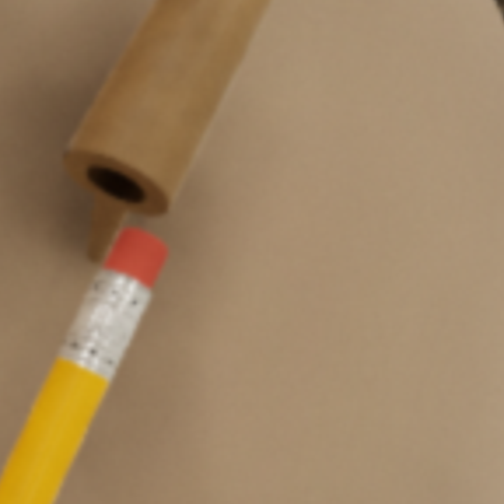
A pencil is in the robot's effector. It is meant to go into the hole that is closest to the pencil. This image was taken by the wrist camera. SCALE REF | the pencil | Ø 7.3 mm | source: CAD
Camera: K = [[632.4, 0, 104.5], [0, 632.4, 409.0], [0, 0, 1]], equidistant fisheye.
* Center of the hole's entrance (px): (115, 184)
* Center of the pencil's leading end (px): (145, 239)
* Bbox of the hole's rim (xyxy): [85, 166, 146, 202]
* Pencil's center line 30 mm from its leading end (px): (41, 457)
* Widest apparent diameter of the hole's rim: 67 px
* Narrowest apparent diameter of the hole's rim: 24 px
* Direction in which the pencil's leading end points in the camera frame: [0.42, -0.90, 0.06]
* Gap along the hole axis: 6 mm
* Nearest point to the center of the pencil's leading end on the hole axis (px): (95, 224)
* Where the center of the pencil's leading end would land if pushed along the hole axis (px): (166, 198)
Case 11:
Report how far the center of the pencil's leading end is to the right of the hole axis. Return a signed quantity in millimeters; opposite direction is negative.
7
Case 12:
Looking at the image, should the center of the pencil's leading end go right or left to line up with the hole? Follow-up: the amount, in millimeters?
Left, 7 mm
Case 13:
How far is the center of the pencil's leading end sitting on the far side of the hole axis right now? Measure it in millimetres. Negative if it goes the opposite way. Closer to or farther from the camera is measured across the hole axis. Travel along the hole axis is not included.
-4
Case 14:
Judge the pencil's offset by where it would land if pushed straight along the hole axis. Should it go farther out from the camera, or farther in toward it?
Farther out from the camera, 4 mm.
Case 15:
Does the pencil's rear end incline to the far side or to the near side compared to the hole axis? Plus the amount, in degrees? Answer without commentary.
Near side, 1°
